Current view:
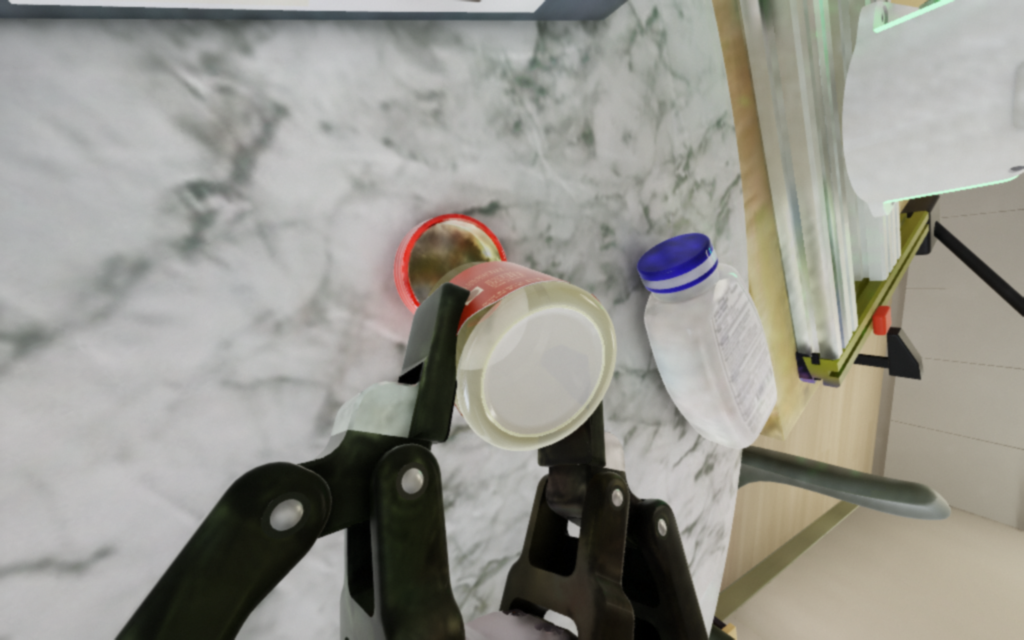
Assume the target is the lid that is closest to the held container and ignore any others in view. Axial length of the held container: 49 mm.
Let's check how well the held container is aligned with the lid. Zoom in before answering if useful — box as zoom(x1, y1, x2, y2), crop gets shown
zoom(270, 130, 600, 460)
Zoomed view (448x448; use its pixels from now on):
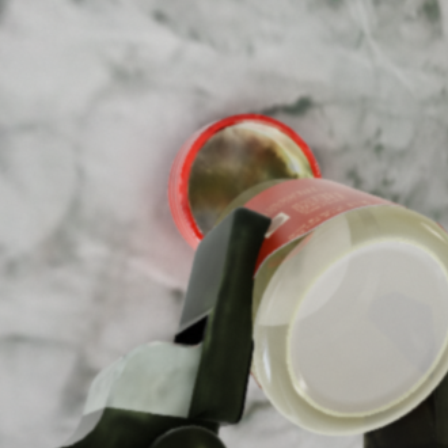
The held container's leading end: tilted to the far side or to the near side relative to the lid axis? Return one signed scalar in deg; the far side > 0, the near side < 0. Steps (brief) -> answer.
Leading end at (283, 255)
30 mm back along its center line: (332, 296)
If it were straight, that would be at (348, 265)
The difference has a component of 12.1 px to the near side
At about 3.96 px/mm, that's 12.1 / 3.96 = 3.1 mm
Its tail end leans asin(3.1 / 30) = 6° that way, so its leading end points to the far side
Final answer: 6
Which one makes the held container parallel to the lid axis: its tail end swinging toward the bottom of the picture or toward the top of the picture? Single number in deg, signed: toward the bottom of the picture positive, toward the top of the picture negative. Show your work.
Leading end at (283, 255)
30 mm back along its center line: (332, 296)
If it were straight, that would be at (348, 265)
The difference has a component of 30.7 px toward the bottom of the picture
At about 4.74 px/mm, that's 30.7 / 4.74 = 6.5 mm
Its tail end leans asin(6.5 / 30) = 13° that way, so its leading end points toward the top of the picture
Final answer: -13
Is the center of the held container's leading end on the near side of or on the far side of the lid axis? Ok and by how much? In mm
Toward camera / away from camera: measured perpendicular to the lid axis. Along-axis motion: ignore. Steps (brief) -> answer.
Leading end at (283, 255), lid at (258, 192)
Gap along the axis ≈ 13.5 mm
Pushed straight in, it lands at (261, 251)
Its miss has a component of 5.0 px to the far side
Scale that way ≈ 3.24 px/mm
Offset = 5.0 / 3.24 = 1.5 mm
Final answer: 1.5 mm to the far side
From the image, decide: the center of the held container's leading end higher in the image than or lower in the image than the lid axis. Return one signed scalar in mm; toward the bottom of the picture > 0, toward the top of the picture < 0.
16.6
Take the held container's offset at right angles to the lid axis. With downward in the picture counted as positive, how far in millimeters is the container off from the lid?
+16.6 mm
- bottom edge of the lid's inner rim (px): (256, 264)
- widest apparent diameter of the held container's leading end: 153 px
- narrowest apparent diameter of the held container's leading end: 137 px
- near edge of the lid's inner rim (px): (186, 187)
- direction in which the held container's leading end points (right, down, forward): [-0.43, -0.29, 0.86]
